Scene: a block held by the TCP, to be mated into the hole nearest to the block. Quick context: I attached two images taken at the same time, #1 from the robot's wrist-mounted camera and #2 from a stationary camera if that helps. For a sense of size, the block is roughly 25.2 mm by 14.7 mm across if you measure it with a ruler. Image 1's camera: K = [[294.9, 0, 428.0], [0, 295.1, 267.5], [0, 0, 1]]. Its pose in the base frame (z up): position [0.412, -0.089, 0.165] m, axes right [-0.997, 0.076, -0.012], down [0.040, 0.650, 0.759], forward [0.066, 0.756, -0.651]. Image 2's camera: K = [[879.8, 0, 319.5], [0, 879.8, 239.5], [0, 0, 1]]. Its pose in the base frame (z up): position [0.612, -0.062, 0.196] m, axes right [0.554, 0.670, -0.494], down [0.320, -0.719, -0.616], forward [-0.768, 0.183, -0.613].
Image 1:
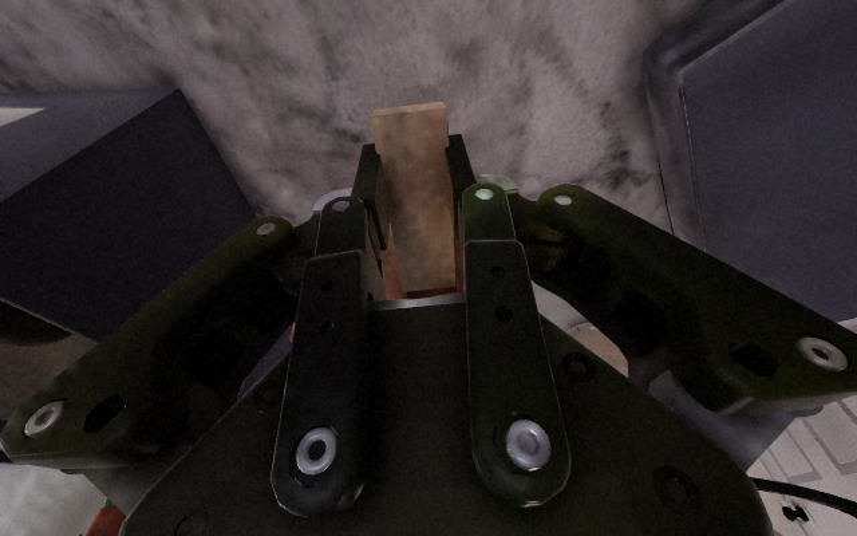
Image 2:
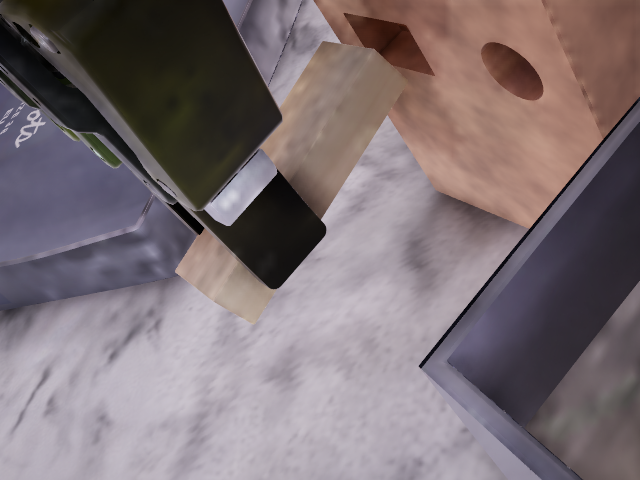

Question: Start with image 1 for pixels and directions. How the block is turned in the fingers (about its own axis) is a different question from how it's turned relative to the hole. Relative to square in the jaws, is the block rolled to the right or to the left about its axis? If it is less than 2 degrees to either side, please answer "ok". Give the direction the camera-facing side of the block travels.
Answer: ok

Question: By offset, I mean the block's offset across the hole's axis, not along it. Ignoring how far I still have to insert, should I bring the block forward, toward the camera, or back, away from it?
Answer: I should bring it back.

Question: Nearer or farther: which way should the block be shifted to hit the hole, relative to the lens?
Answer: Farther

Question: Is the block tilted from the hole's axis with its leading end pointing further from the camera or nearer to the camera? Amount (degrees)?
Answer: Nearer, 13 degrees

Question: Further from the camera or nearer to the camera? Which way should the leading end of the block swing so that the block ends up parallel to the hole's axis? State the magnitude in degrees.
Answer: Further, 13 degrees
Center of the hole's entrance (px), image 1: [430, 287]
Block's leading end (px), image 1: [428, 280]
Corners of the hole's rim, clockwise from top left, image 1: [403, 275], [456, 272], [459, 300], [402, 303]
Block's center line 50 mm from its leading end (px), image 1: [417, 181]
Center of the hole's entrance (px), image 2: [388, 43]
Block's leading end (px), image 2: [364, 60]
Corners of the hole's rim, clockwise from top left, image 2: [342, 12], [406, 24], [435, 76], [372, 60]
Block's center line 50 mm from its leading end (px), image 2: [264, 216]
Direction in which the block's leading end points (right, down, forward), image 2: [0.53, -0.84, 0.06]
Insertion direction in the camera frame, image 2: [0.67, -0.72, 0.18]
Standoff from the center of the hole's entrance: 8.4 mm
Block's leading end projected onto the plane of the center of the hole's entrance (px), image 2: [385, 38]
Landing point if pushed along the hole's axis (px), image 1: [430, 290]

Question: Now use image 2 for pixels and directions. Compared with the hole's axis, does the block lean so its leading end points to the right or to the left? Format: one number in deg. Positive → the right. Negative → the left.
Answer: -11
